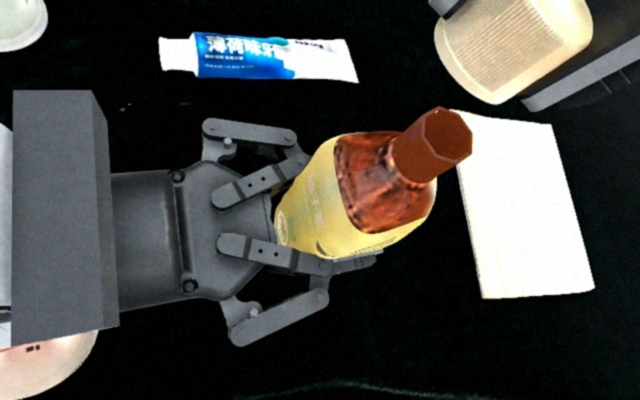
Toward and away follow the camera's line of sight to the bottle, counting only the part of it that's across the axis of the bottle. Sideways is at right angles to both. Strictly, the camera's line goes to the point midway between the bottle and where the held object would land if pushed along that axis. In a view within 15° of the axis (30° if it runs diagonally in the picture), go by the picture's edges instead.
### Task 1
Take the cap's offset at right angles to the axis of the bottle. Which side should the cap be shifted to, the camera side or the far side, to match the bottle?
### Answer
The far side, 6.1 mm.

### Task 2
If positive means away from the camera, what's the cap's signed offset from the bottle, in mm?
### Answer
-6.1 mm

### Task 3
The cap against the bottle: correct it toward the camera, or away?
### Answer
away

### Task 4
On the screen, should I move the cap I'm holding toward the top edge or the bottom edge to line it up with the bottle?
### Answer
bottom

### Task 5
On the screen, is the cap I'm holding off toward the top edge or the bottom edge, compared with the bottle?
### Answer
top

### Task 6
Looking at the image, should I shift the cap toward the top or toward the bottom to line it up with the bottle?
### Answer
Shift it toward the bottom of the image.

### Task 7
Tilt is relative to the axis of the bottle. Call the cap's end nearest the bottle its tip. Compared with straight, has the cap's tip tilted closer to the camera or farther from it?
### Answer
Closer to the camera.
